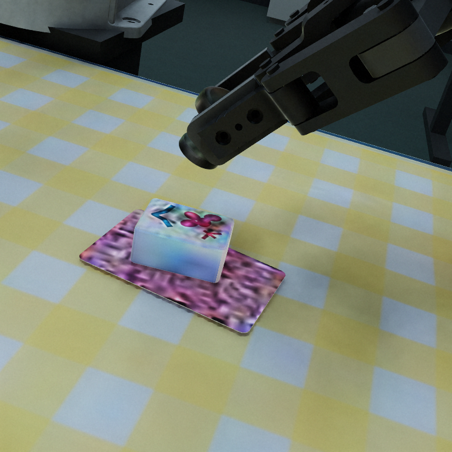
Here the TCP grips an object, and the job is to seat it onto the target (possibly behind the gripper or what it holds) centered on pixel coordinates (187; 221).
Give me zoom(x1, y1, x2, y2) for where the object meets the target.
zoom(80, 130, 290, 340)
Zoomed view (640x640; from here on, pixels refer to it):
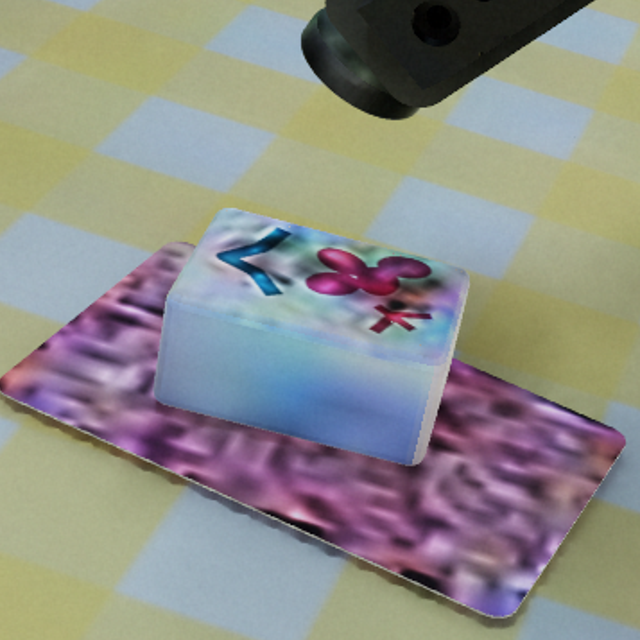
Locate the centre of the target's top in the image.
(326, 278)
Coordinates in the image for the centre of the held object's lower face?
(358, 72)
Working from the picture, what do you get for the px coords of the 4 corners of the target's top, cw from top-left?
(217, 200), (473, 264), (445, 364), (165, 293)
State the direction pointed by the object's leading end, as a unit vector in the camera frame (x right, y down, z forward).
[-0.56, 0.65, 0.52]
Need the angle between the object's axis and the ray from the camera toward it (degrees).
62 deg
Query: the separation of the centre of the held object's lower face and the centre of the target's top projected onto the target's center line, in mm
31.2 mm
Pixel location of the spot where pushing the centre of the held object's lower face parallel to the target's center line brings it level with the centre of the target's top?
(324, 249)
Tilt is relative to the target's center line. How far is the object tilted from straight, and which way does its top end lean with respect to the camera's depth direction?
5 degrees, top end toward the camera
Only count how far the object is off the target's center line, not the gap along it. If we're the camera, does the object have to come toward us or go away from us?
toward us
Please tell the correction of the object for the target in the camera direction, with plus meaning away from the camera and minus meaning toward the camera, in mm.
-8.5 mm
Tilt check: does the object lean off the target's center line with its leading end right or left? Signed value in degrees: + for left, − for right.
23
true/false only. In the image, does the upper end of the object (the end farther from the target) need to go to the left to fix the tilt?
true
